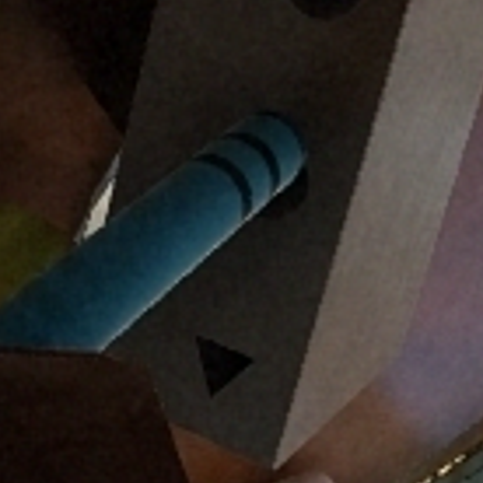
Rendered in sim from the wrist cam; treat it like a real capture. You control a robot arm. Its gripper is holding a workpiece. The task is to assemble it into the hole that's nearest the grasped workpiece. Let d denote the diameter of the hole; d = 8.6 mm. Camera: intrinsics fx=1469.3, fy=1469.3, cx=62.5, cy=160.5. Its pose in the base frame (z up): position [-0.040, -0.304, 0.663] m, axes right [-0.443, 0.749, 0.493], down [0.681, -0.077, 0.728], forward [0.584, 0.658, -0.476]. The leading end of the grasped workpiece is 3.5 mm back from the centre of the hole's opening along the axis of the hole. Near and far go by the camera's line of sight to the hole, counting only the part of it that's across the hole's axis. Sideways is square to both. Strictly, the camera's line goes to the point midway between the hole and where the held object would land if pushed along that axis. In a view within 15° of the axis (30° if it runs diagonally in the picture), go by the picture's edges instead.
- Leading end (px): (273, 144)
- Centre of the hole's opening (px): (269, 178)
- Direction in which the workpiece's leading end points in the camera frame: [0.52, -0.35, 0.78]
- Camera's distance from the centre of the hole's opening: 15.5 cm
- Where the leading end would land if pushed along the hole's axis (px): (286, 138)
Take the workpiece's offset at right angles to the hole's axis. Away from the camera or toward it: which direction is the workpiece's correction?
Away from the camera.
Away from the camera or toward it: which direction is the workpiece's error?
Toward the camera.
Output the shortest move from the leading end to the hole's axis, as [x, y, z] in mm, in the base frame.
[4.5, -0.3, 1.5]
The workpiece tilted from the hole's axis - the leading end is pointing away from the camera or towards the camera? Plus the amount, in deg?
7° towards
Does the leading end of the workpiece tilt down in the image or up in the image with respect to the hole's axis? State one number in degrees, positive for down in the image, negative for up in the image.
-8
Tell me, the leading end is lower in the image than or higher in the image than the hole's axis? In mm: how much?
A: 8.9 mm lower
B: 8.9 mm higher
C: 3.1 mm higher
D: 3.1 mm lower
C
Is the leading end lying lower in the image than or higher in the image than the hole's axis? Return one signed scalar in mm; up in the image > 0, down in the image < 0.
3.1
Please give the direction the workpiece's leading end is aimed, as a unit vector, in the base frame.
[-0.02, 0.93, -0.37]
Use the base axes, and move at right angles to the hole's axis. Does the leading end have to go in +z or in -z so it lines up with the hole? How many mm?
1.5 mm +z
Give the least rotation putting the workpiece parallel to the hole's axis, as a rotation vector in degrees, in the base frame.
[5, -4, -9]
